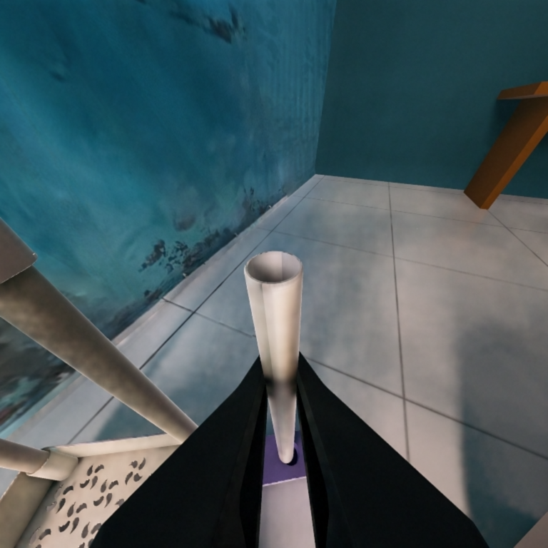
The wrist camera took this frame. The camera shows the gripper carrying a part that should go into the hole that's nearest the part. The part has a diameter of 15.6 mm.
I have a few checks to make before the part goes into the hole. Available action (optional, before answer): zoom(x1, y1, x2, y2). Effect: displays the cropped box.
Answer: zoom(230, 420, 330, 520)
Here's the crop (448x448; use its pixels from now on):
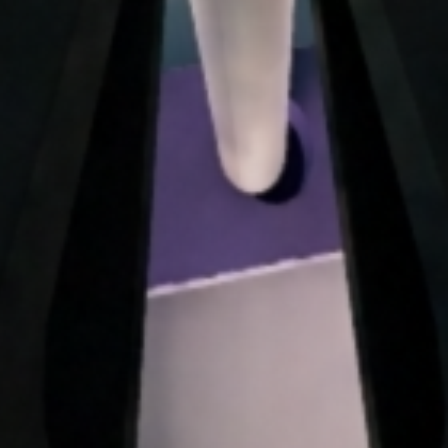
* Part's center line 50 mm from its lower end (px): (248, 96)
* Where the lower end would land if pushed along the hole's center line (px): (251, 150)
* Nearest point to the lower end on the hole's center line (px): (273, 142)

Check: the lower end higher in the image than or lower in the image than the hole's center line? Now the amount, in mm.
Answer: Lower, 0.7 mm
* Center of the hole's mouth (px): (272, 146)
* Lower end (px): (252, 146)
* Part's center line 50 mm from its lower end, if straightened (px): (263, 111)

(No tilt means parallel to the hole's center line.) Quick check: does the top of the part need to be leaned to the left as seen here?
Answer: No.

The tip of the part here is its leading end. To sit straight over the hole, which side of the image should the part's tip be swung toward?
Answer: Left

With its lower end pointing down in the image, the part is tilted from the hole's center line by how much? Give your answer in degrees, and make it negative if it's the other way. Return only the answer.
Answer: 3
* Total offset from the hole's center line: 5.3 mm
